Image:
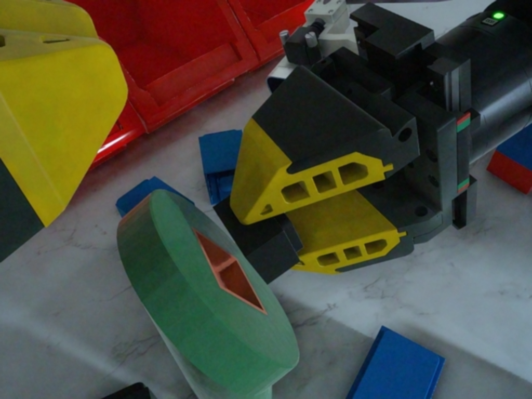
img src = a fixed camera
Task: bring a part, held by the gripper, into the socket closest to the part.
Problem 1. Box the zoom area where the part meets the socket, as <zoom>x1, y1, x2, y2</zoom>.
<zoom>130, 200, 300, 370</zoom>
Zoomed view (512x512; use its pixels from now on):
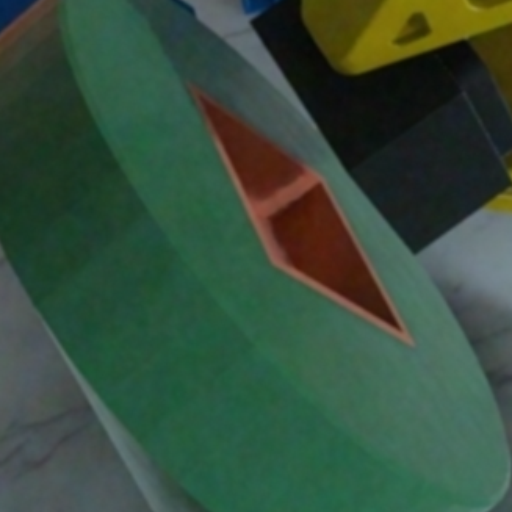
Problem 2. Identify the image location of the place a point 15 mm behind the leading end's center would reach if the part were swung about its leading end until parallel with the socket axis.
(408, 77)
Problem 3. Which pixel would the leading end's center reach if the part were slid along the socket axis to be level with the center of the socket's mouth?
(279, 186)
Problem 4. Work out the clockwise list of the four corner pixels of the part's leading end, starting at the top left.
(247, 20), (321, 114), (414, 257), (347, 174)
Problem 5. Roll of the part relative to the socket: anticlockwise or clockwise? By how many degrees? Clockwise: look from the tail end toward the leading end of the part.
8 degrees anticlockwise
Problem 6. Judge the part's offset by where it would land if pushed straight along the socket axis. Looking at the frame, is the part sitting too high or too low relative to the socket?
Too high
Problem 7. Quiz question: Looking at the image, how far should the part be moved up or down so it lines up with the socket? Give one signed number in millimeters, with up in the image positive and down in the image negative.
-5.3 mm
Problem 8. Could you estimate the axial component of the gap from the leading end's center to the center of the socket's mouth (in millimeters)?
10.8
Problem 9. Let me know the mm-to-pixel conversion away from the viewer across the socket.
1.7
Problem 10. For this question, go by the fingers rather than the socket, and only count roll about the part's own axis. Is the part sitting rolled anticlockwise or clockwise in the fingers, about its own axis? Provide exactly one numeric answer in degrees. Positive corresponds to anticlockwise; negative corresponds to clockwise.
7
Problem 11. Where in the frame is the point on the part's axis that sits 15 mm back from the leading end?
(414, 83)
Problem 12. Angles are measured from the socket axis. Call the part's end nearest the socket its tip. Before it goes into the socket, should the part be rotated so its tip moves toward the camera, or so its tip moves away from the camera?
It should be rotated so its tip moves away from the camera.
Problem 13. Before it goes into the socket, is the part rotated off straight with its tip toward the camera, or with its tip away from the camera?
It's rotated with its tip toward the camera.
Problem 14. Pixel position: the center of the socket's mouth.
(301, 214)
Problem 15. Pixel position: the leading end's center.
(332, 141)
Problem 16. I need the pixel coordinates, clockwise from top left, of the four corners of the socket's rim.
(197, 93), (320, 180), (404, 334), (276, 257)
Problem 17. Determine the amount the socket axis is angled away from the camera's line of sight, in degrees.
75
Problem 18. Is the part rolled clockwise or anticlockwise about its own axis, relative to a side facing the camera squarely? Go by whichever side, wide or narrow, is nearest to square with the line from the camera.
Clockwise
